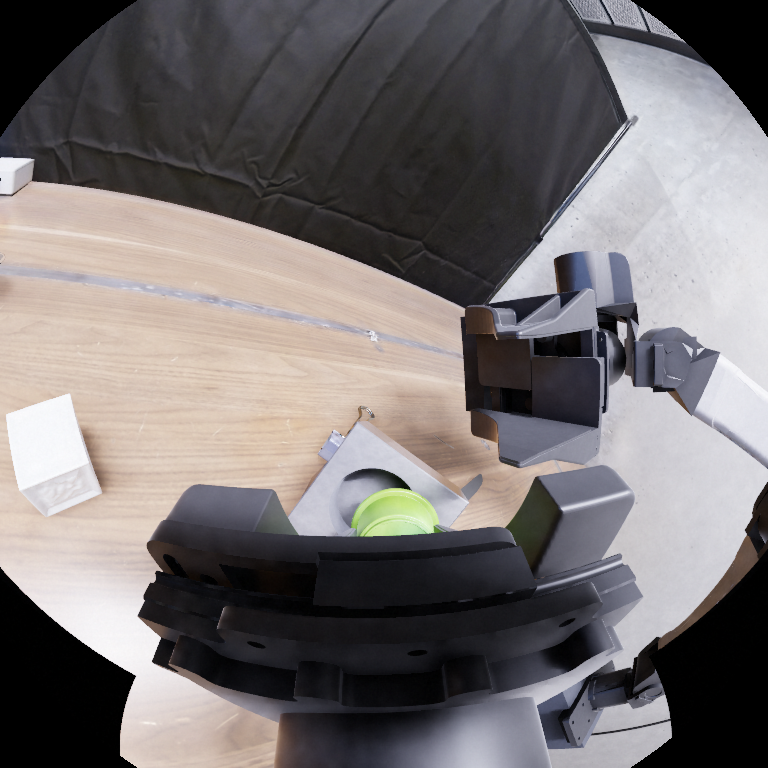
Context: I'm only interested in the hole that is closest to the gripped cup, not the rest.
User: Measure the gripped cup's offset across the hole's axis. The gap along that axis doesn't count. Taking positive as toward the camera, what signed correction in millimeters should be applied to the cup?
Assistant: +5.8 mm
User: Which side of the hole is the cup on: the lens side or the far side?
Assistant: the far side
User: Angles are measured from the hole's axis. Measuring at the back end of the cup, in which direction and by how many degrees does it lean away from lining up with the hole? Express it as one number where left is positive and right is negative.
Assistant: -5°
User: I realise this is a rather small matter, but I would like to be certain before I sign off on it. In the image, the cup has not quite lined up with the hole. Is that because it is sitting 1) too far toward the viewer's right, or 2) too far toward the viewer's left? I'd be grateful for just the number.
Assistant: 1
